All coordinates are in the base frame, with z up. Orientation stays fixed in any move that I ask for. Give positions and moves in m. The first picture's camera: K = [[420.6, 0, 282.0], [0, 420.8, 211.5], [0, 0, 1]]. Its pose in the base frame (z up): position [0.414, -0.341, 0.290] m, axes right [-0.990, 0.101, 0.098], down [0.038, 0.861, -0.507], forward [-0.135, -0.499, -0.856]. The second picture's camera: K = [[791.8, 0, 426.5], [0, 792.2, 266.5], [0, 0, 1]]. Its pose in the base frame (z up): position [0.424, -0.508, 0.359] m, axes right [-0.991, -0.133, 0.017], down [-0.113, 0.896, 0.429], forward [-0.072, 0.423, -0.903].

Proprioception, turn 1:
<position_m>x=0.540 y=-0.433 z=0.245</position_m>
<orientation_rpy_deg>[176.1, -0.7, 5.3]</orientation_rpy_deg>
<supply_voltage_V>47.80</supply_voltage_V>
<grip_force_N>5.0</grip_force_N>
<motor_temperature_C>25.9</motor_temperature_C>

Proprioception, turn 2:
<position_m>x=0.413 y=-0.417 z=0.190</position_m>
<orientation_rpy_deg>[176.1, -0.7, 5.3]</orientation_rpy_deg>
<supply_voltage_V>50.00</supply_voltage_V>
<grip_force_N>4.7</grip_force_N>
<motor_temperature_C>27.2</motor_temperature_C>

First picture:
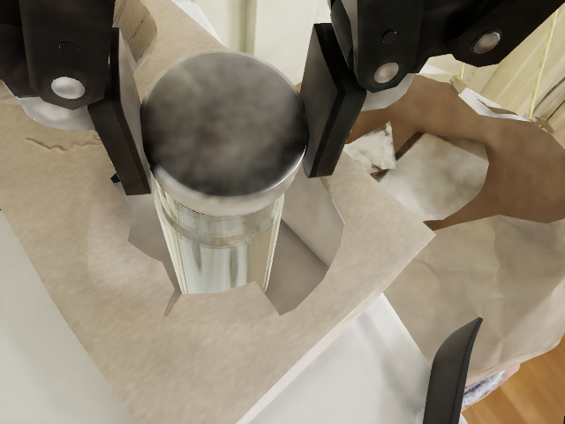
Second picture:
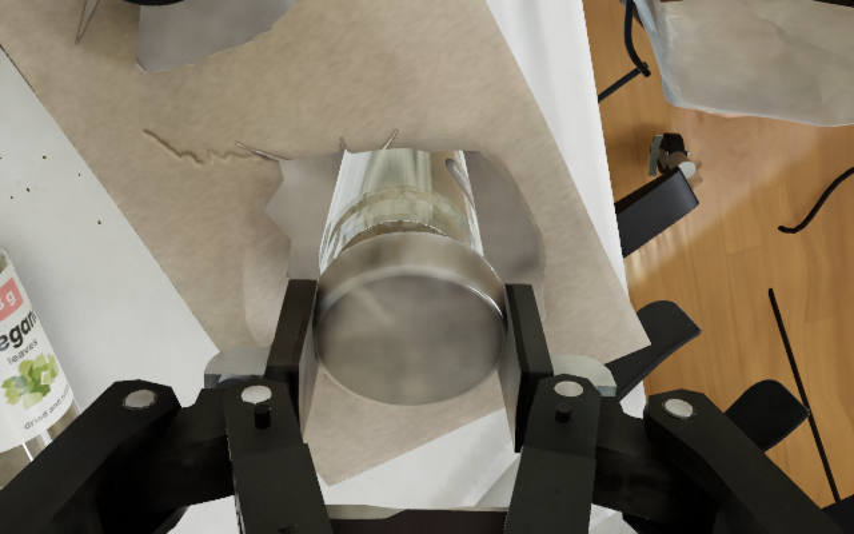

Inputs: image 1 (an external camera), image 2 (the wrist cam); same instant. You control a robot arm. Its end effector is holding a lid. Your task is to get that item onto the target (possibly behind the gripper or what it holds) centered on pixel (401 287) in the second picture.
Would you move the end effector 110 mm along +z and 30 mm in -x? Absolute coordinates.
x=0.383 y=-0.417 z=0.300
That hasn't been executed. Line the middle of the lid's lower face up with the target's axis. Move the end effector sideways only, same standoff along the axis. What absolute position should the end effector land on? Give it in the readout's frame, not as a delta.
x=0.415 y=-0.416 z=0.190
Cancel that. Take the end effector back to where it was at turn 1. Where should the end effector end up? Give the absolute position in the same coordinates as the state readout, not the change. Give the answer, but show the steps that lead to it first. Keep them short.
Now at x=0.413 y=-0.417 z=0.190
Move by x=0.127 y=-0.016 z=0.055
x: 0.413 + 0.127 = 0.540
y: -0.417 - 0.016 = -0.433
z: 0.190 + 0.055 = 0.245
=> x=0.540 y=-0.433 z=0.245
